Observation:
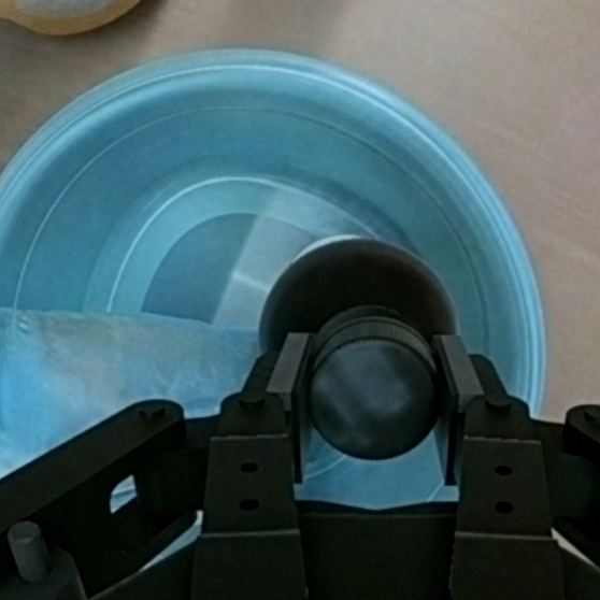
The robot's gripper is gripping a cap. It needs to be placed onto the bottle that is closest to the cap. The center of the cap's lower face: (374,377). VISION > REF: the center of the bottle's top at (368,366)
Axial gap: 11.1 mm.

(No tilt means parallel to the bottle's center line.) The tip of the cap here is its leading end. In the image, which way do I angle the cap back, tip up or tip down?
Tip down

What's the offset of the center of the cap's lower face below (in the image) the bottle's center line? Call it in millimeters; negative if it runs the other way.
+0.1

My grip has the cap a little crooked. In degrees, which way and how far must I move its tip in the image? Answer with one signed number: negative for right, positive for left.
5°

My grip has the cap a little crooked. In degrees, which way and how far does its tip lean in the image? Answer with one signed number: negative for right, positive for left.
-5°
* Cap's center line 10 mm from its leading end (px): (374,391)
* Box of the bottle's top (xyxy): [308, 306, 428, 423]
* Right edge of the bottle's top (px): (429,365)
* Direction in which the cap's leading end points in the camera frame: [0.00, -0.14, 0.99]
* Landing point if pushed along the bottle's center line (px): (370,366)
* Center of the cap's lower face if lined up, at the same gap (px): (372,376)
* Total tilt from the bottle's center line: 7 degrees
